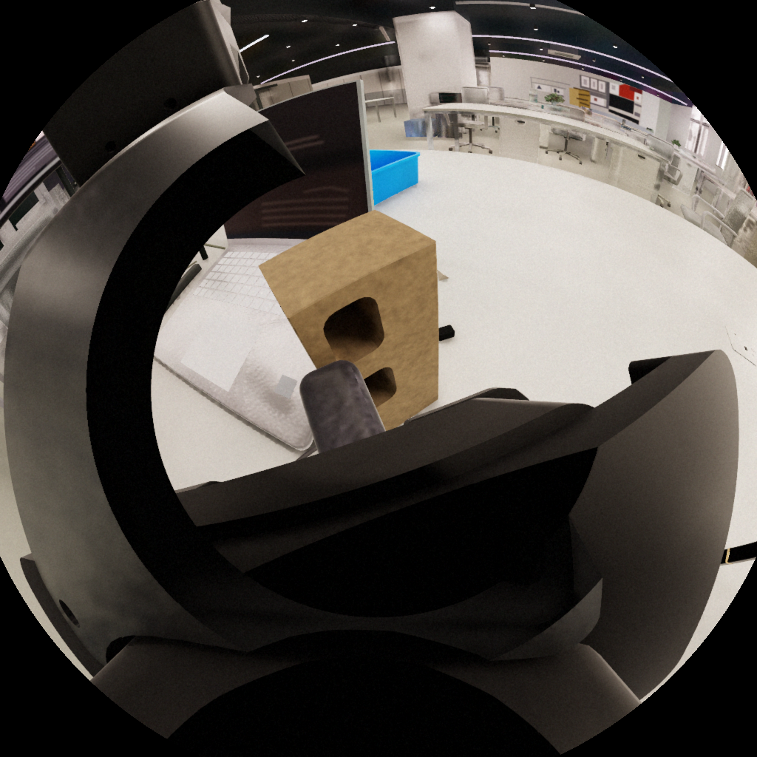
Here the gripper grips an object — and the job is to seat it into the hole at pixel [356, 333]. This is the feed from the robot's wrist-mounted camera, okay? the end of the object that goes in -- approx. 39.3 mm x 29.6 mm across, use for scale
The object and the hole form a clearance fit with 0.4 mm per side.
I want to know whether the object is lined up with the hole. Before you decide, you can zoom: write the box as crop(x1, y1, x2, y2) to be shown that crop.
crop(220, 240, 430, 450)
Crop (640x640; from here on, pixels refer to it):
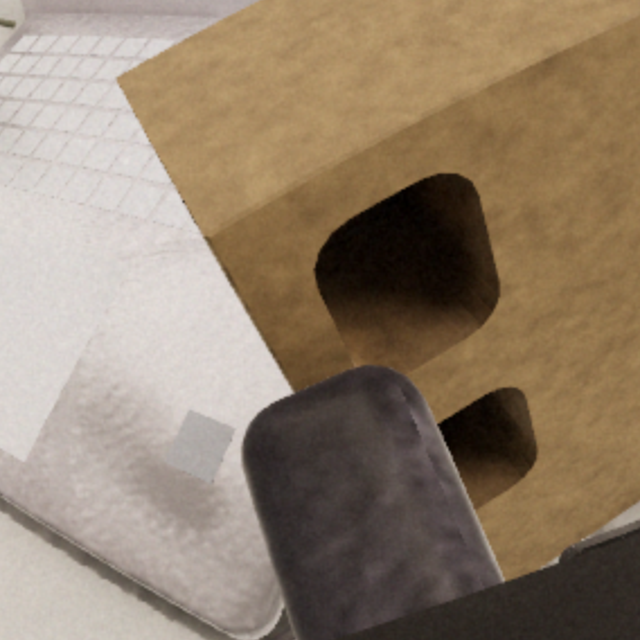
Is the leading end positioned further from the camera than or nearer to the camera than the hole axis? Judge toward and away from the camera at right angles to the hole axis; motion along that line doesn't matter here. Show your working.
Leading end at (338, 420), hole at (414, 284)
Gap along the axis ≈ 10.9 mm
Pushed straight in, it lands at (311, 378)
Its miss has a component of 14.6 px further from the camera
Scale that way ≈ 3.9 px/mm
Offset = 14.6 / 3.9 = 3.7 mm
So: further
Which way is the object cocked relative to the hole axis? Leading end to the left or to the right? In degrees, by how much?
12 degrees right
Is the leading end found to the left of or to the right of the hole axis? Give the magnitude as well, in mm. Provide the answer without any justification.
23.7 mm left
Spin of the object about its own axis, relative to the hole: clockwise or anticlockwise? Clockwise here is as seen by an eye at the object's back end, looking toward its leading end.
anticlockwise
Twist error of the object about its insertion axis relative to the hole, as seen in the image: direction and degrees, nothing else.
counterclockwise 2°
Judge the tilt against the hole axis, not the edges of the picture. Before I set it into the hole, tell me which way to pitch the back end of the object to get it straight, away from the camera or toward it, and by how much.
Toward the camera by 6°
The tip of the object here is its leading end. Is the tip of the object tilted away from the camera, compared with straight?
No
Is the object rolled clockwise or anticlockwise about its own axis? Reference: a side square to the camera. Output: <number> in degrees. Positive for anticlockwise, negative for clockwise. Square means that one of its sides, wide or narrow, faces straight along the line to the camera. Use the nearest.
+7
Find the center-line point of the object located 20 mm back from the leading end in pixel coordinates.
(376, 527)
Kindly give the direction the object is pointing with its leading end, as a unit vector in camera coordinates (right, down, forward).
[-0.37, -0.82, 0.44]
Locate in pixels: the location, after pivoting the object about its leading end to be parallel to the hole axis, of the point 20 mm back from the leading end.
(395, 508)
